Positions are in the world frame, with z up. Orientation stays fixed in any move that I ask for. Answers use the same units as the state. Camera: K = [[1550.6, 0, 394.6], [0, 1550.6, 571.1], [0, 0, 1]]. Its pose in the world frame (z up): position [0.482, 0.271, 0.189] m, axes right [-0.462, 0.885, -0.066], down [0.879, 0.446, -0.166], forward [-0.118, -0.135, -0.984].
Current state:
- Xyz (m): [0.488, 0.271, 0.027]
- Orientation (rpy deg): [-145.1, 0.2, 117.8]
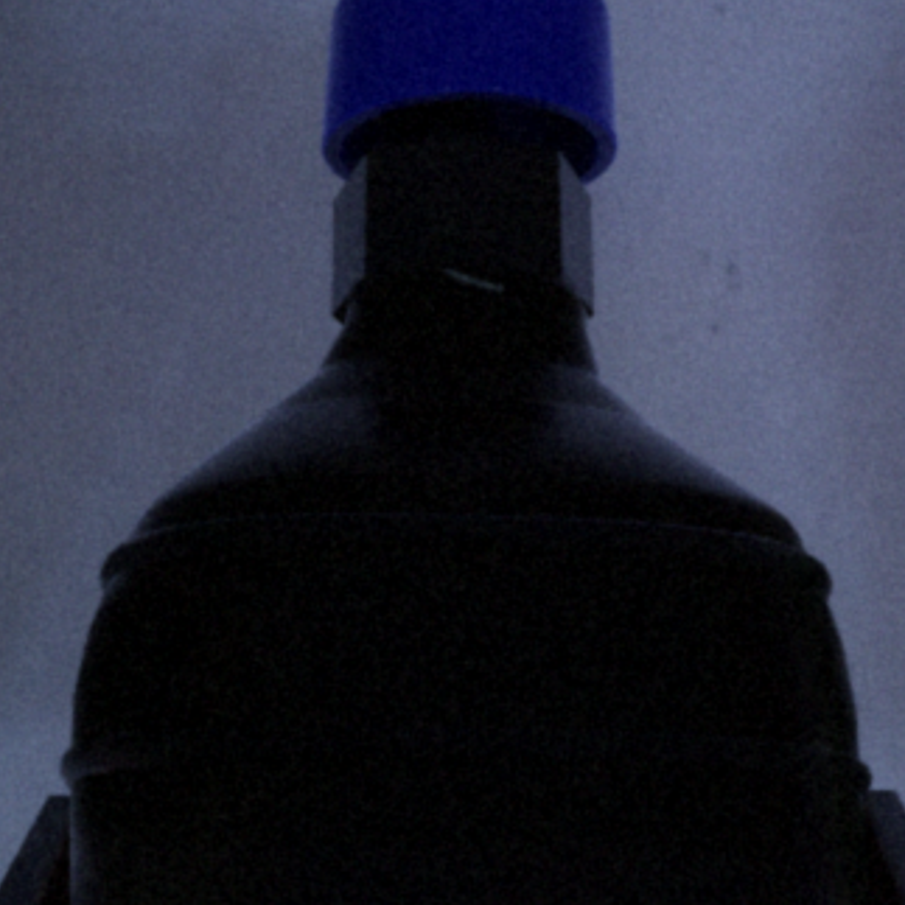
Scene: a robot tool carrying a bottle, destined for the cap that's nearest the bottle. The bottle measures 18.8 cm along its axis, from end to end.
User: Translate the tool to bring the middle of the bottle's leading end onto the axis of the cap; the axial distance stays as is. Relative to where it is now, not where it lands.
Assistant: [0.000, 0.000, -0.005]
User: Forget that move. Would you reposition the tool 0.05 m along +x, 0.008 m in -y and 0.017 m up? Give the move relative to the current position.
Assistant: [0.050, -0.008, 0.017]
